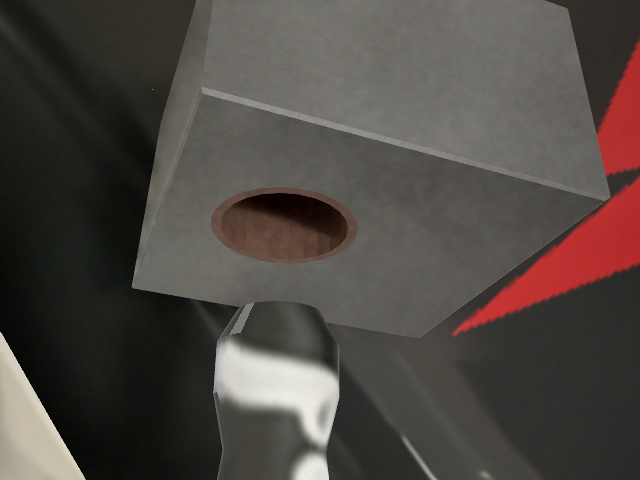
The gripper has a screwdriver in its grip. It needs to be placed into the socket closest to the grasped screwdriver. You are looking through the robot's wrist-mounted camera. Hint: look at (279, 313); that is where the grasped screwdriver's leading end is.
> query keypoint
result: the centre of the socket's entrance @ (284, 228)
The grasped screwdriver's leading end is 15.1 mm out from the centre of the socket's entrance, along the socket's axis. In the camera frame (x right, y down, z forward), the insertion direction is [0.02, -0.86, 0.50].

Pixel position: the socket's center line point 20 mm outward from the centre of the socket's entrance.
(278, 335)
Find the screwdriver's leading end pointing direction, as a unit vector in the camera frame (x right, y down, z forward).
[0.01, -0.93, 0.37]
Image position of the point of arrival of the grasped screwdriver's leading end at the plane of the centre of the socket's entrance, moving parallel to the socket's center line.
(283, 235)
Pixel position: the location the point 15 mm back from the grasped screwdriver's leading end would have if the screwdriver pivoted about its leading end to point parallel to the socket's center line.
(274, 401)
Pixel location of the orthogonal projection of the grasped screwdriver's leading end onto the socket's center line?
(280, 307)
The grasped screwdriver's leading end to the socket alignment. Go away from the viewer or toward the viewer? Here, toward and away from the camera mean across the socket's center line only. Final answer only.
toward
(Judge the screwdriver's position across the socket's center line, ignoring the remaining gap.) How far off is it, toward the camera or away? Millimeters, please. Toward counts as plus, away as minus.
-2.2 mm
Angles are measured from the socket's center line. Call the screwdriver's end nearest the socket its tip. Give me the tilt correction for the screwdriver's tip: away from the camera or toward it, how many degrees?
Away from the camera, 8°
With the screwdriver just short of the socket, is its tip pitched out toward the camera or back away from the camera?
Out toward the camera
